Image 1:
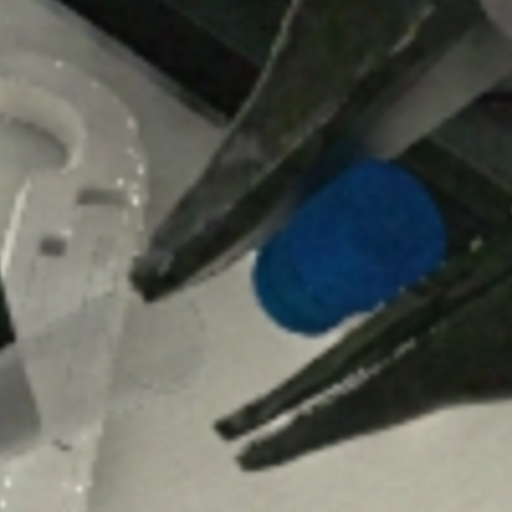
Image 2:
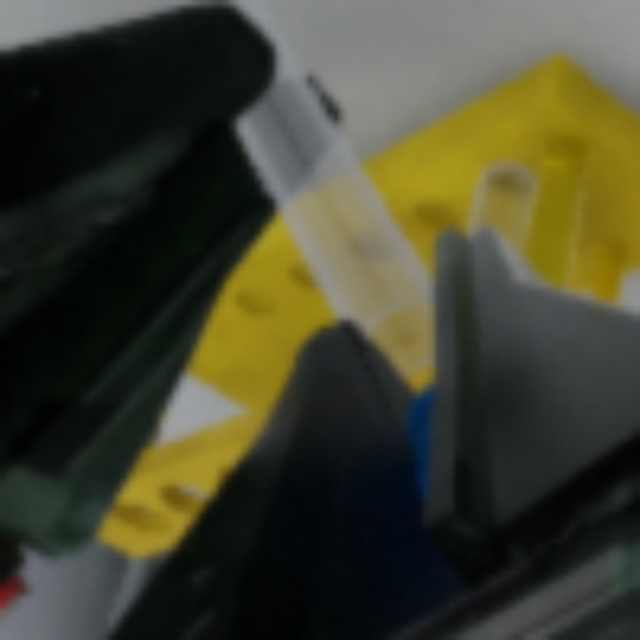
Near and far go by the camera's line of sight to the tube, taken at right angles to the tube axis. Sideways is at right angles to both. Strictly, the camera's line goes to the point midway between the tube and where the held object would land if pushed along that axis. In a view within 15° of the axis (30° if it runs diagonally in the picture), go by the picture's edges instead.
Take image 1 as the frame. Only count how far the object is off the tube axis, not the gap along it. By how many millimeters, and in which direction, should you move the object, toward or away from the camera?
5.6 mm toward the camera

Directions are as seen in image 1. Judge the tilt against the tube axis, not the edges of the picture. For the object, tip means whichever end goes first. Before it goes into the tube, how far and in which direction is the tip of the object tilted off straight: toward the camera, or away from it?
6° toward the camera

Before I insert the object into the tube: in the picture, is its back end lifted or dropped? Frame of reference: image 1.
Lifted

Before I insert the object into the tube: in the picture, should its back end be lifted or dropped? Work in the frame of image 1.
Dropped
